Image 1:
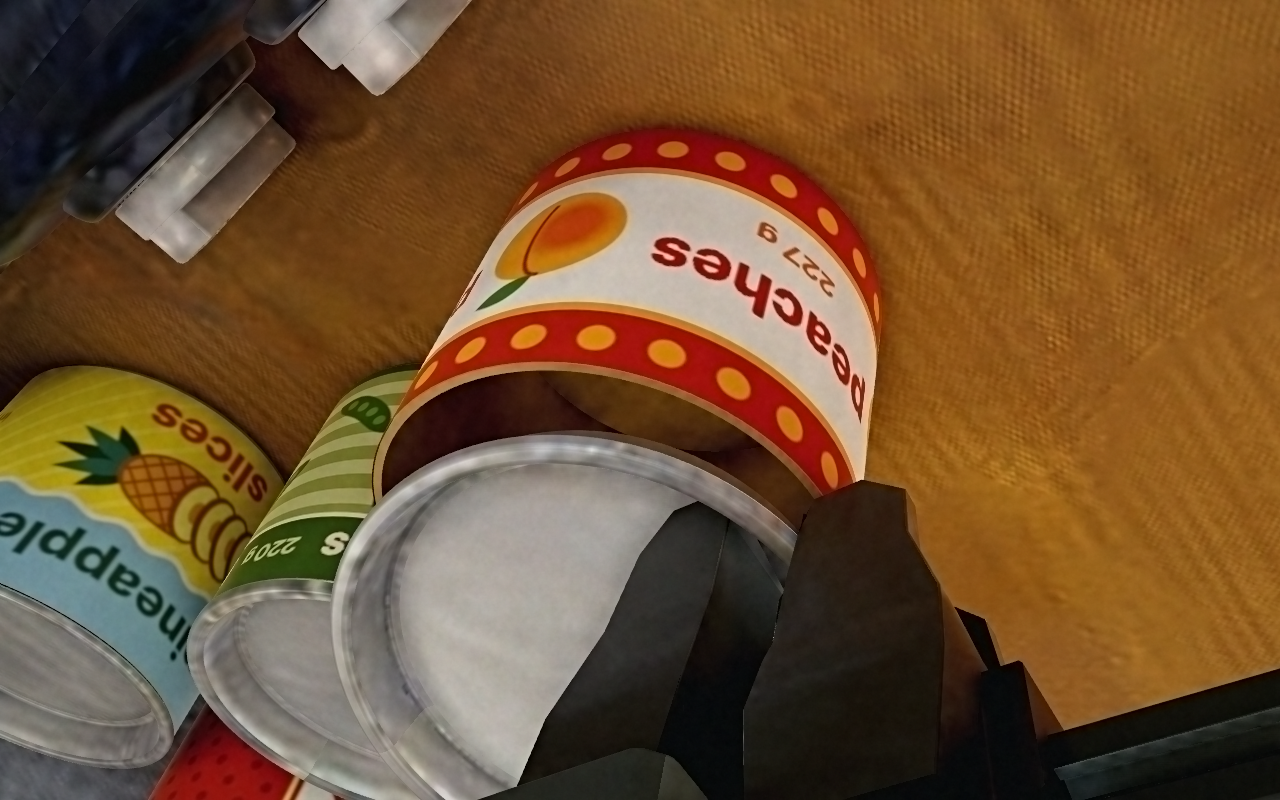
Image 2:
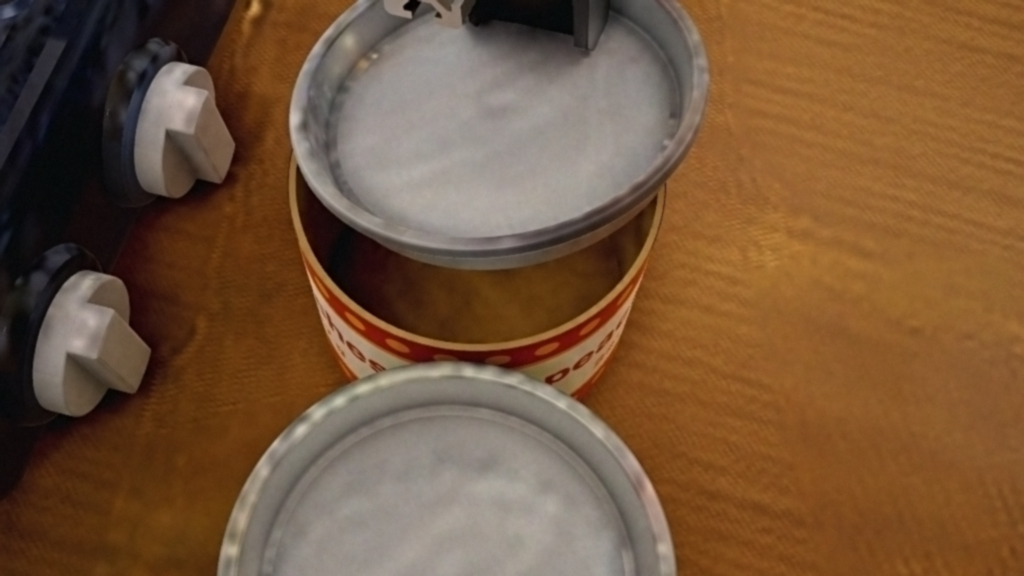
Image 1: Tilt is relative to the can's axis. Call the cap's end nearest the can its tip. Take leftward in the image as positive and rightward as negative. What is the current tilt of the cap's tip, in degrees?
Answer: -4°

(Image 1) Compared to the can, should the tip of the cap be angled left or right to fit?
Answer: Left.

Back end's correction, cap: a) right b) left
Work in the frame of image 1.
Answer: a

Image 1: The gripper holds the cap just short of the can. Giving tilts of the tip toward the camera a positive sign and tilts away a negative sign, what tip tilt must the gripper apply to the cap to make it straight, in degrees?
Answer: +16°

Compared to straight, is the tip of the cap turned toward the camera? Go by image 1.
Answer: No

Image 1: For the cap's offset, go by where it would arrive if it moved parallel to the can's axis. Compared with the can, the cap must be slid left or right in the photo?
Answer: Left
